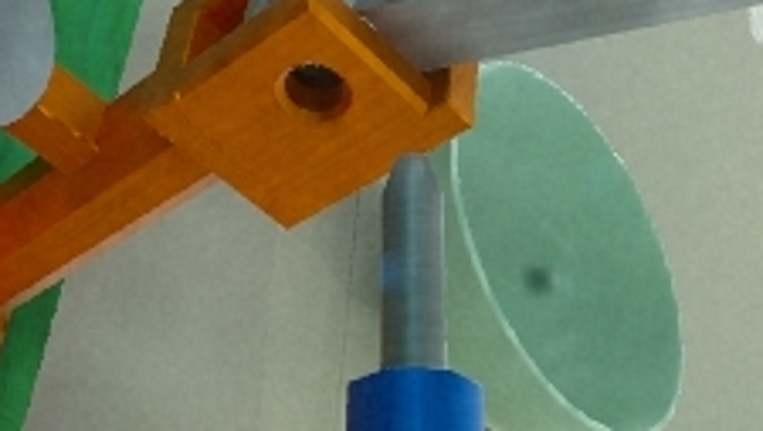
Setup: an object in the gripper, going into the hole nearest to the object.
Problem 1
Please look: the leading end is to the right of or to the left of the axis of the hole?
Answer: Right

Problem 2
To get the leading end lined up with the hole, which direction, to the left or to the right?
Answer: Left

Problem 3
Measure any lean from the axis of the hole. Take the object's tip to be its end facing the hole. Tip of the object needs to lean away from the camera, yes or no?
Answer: Yes

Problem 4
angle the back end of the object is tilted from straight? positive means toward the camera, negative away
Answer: -10°

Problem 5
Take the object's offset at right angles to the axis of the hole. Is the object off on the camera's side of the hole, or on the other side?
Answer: the camera's side

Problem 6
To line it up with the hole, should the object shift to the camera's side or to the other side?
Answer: the other side

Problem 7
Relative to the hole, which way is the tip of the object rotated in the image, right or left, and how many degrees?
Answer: Left, 6 degrees

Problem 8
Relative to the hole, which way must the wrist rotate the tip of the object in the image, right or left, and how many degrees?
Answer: Right, 6 degrees
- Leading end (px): (412, 161)
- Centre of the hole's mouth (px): (313, 92)
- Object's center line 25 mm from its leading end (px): (413, 398)
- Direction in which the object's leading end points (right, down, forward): [0.02, -0.92, 0.39]
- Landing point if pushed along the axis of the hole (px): (420, 85)
